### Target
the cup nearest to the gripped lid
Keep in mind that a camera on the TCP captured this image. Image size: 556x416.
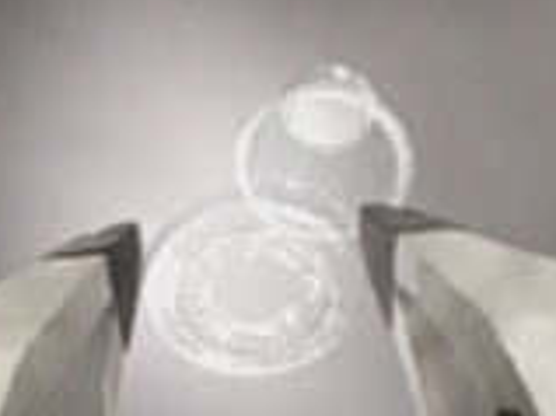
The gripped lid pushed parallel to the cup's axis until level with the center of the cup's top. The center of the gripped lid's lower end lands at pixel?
(271, 182)
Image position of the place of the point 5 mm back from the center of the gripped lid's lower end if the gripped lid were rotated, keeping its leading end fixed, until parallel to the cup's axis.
(249, 290)
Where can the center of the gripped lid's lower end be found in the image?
(252, 275)
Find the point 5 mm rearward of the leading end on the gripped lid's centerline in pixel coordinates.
(253, 290)
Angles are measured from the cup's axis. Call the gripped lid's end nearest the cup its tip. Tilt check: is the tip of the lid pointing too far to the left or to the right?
left
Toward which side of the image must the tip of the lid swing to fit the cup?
Right
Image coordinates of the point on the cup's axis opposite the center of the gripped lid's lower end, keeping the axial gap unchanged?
(313, 261)
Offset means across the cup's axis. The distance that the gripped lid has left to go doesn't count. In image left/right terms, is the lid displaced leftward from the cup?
Yes
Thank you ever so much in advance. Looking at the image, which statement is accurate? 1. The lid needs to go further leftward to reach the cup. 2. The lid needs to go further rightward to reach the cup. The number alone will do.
2
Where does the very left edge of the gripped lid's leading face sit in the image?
(137, 268)
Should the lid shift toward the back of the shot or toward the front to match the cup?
Toward the front
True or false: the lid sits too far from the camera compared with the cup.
True
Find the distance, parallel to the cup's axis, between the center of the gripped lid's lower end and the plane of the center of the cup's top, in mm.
38.7 mm
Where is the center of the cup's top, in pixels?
(322, 169)
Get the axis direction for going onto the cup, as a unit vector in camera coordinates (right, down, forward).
[0.09, -0.51, 0.86]
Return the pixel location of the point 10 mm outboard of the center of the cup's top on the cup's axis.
(320, 189)
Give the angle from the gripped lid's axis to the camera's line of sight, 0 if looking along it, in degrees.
36.1 deg
